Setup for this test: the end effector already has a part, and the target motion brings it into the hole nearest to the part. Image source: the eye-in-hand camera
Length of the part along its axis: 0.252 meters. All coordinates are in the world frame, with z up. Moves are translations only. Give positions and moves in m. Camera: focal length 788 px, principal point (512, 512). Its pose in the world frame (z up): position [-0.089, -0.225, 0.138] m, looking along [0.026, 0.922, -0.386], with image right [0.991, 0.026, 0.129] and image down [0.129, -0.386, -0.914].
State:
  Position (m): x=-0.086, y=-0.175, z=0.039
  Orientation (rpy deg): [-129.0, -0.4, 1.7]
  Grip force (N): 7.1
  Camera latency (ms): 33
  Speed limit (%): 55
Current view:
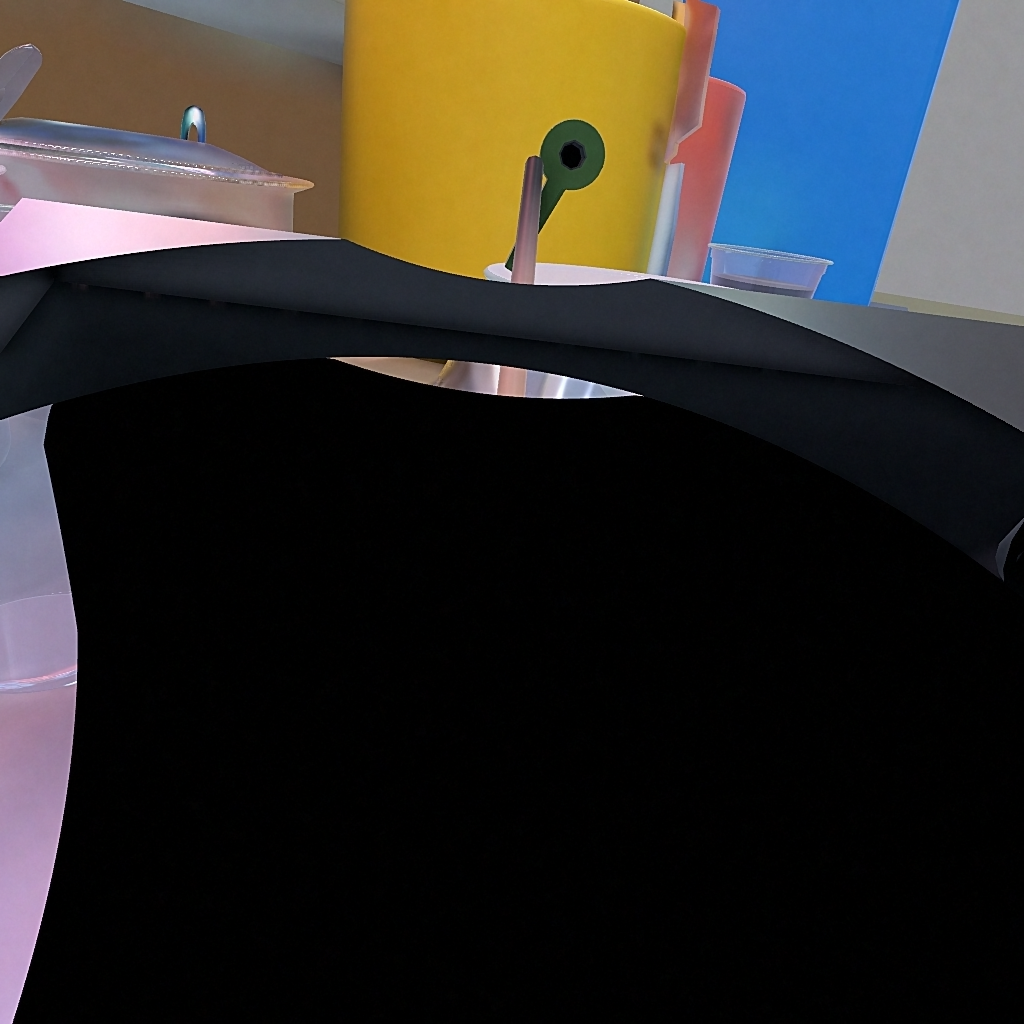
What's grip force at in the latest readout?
7.1 N
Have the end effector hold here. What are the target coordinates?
x=-0.086, y=-0.175, z=0.039
